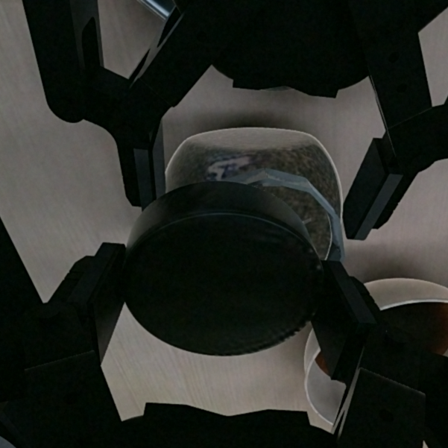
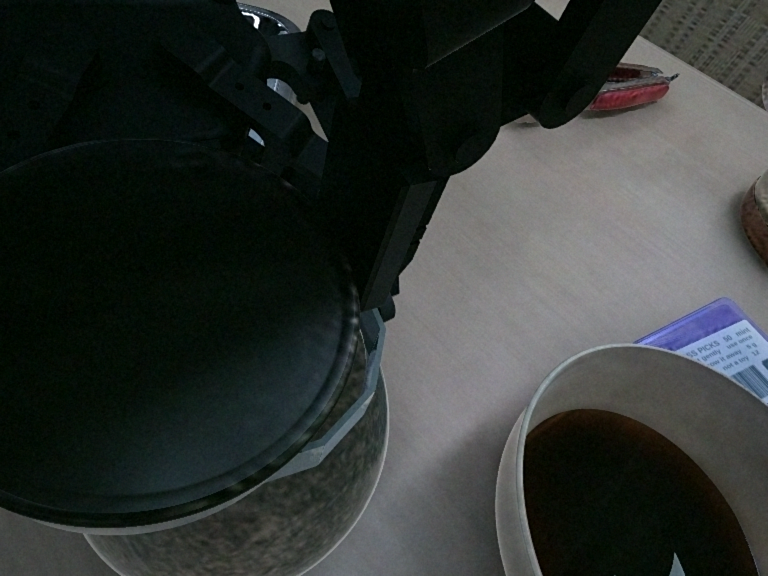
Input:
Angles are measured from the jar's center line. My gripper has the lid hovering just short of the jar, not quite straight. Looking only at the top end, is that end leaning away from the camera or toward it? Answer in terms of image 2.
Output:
Toward the camera.
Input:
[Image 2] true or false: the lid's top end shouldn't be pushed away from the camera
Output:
false
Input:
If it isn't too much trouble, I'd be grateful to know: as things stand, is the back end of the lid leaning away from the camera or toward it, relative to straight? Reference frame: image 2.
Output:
Toward
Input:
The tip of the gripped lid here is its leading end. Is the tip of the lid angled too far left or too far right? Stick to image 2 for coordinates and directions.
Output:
Too far left
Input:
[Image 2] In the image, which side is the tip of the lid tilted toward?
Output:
Left
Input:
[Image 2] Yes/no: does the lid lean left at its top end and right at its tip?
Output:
no
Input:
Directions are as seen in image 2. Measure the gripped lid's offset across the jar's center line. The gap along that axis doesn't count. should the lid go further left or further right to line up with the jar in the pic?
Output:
further right
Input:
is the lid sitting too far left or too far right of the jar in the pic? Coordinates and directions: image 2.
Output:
too far left
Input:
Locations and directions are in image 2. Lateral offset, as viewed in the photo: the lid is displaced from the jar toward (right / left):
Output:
Left
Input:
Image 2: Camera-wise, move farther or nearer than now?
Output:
Farther
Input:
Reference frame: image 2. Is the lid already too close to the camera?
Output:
Yes
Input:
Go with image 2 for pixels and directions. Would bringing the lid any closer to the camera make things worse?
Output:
Yes
